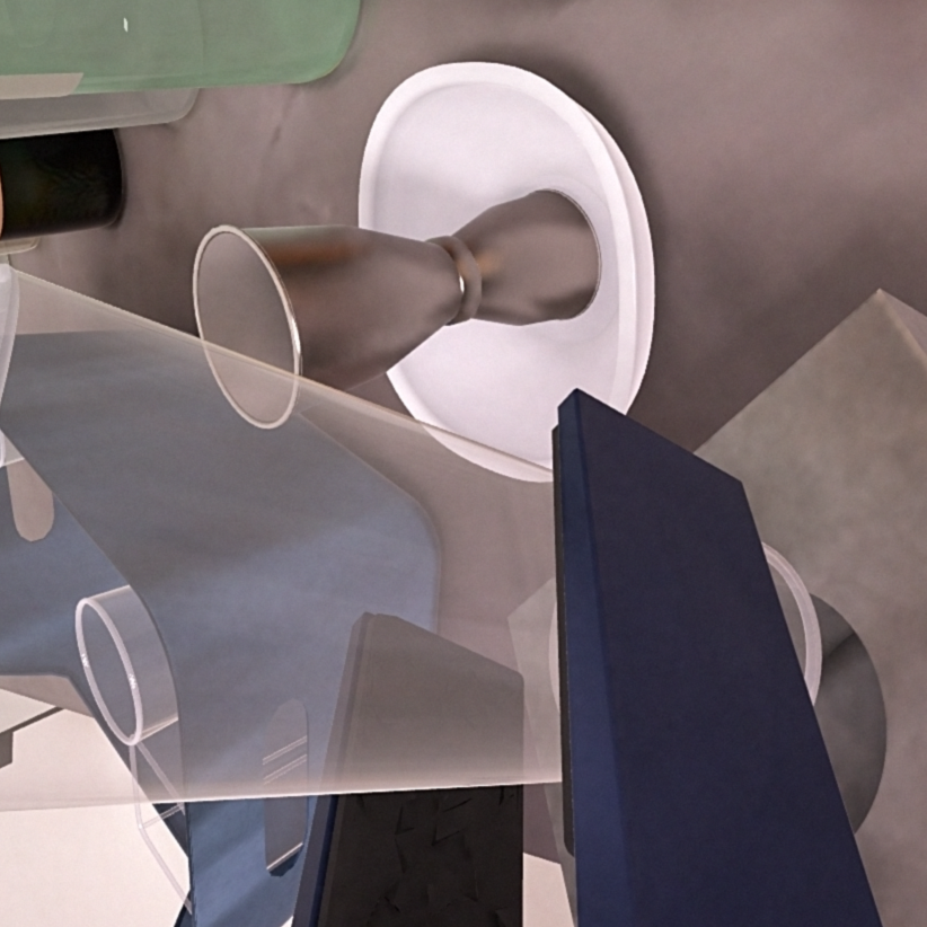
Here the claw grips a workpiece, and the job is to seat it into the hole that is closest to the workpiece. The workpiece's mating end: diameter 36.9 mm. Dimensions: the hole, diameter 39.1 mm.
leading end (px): (727, 652)
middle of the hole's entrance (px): (767, 720)
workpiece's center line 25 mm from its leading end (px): (601, 631)
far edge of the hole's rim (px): (670, 700)
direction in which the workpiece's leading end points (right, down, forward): [0.77, 0.29, 0.57]
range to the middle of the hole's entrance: 15.5 cm
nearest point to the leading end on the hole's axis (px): (732, 715)
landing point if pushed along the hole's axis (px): (761, 659)
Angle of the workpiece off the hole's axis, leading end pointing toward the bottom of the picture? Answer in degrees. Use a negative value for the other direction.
-1
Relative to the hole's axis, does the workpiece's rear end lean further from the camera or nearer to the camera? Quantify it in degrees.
0°
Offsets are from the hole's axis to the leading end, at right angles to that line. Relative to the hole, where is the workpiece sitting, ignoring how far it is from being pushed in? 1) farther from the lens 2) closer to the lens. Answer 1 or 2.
1
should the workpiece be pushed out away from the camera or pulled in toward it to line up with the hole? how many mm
pulled in toward the camera, 2.2 mm
